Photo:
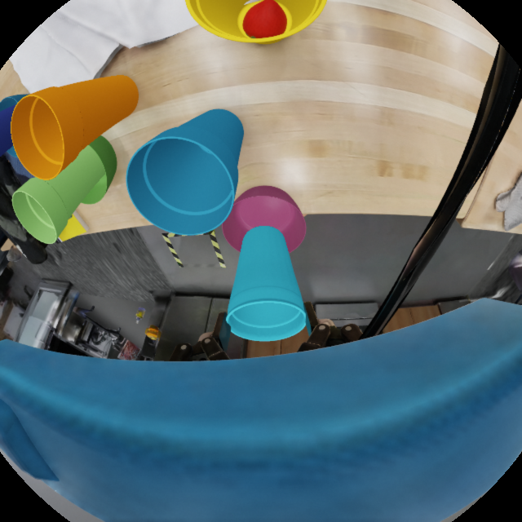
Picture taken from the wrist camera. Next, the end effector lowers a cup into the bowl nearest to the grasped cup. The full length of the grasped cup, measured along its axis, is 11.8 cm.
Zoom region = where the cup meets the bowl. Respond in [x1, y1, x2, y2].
[140, 130, 380, 370]
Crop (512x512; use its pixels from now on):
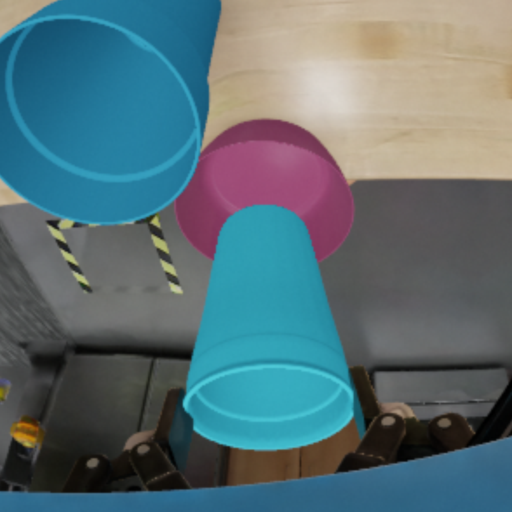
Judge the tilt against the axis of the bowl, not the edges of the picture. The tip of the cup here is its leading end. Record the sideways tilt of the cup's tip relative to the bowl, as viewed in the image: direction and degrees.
Left, 4°
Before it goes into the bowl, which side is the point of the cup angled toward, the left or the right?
It's angled toward the left.
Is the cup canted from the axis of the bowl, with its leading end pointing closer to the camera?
No
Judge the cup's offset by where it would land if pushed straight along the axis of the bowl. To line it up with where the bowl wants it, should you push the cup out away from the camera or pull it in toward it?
Push out
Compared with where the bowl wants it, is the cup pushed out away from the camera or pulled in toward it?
Pulled in
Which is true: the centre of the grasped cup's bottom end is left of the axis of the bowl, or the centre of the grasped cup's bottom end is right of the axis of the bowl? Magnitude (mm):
1 mm right
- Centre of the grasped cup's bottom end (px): (264, 238)
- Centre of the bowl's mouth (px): (263, 215)
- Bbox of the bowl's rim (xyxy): [176, 141, 352, 273]
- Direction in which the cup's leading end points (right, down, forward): [-0.01, -0.70, 0.71]
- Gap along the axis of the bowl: 34 mm
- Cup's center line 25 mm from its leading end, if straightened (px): (261, 269)
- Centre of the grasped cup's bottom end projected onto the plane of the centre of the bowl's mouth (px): (266, 202)
